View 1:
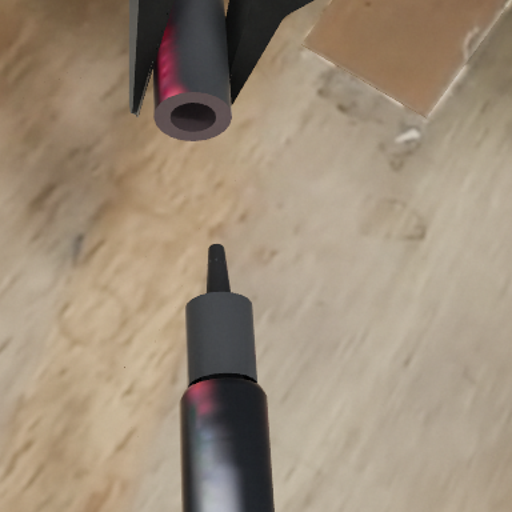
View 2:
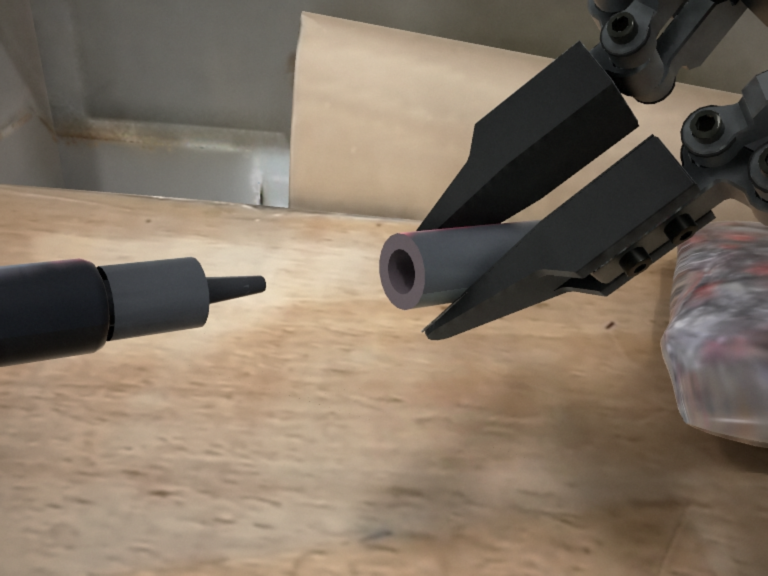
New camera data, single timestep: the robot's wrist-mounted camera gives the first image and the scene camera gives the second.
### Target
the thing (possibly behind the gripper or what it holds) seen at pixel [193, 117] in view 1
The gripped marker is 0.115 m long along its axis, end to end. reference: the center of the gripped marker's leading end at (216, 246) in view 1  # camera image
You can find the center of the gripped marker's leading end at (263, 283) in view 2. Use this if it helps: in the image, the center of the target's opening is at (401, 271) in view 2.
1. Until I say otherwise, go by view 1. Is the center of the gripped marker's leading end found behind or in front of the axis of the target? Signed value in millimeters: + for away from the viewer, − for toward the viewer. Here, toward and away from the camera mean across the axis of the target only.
-3.4
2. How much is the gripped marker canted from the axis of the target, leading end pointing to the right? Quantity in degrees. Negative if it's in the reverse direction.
0
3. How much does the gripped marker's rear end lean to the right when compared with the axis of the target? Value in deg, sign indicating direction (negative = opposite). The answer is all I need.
0
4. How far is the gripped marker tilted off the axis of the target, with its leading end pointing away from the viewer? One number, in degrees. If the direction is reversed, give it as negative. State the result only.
-1
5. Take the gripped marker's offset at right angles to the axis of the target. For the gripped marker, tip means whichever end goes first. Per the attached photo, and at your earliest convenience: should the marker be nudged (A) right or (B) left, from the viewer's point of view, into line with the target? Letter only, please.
B
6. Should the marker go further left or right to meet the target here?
left
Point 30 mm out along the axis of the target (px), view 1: (198, 245)
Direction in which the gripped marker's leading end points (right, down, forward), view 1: [-0.11, -0.87, 0.48]
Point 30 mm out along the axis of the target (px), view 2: (265, 288)
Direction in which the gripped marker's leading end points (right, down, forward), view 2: [0.82, -0.12, 0.56]
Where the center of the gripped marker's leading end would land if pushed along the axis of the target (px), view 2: (414, 265)
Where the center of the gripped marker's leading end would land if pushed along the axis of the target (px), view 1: (208, 106)
